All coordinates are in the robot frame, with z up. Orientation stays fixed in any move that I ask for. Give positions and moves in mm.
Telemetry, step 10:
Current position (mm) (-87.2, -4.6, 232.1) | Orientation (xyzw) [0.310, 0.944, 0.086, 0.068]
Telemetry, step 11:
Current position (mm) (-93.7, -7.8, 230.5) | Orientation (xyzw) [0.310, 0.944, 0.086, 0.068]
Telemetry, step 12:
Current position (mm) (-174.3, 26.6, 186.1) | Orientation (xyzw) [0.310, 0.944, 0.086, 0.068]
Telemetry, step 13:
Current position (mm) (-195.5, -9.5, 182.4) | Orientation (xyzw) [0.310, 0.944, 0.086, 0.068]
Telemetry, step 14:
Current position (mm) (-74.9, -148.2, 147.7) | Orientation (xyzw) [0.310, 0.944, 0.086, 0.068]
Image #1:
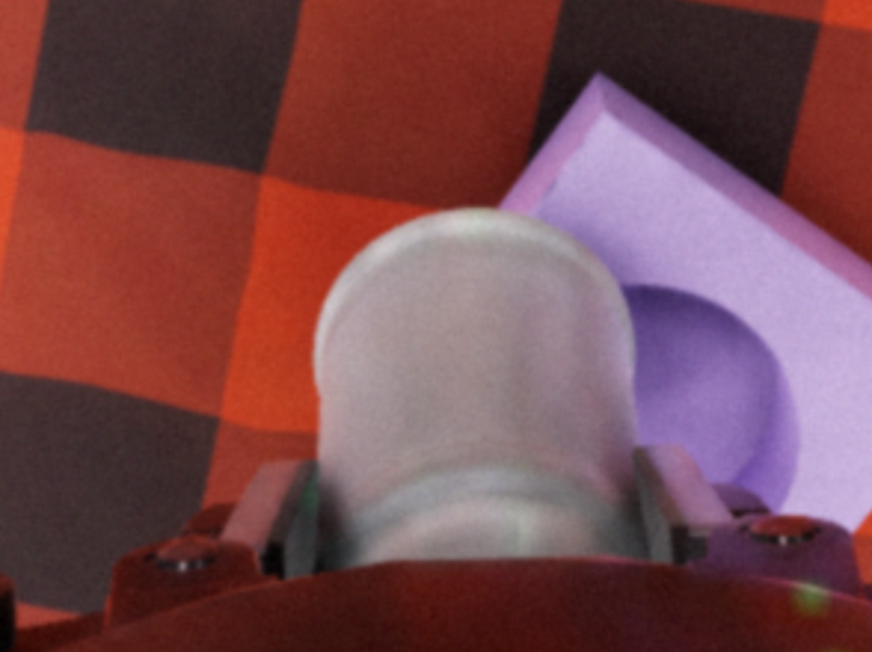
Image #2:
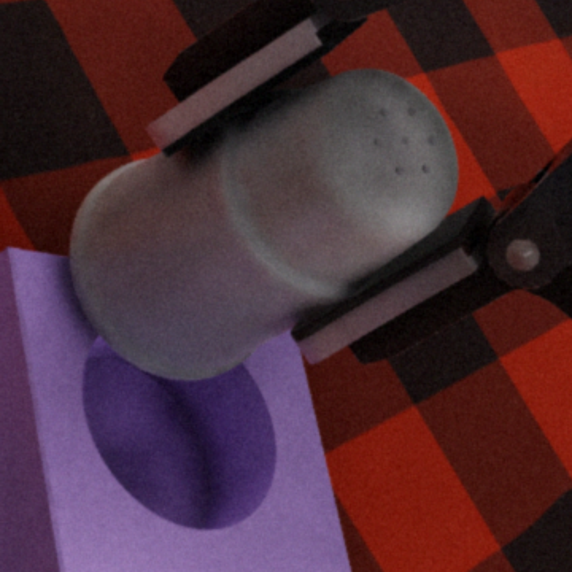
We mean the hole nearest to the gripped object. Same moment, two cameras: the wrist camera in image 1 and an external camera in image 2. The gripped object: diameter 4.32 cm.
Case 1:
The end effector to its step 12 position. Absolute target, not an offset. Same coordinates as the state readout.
(-174.3, 26.6, 186.1)
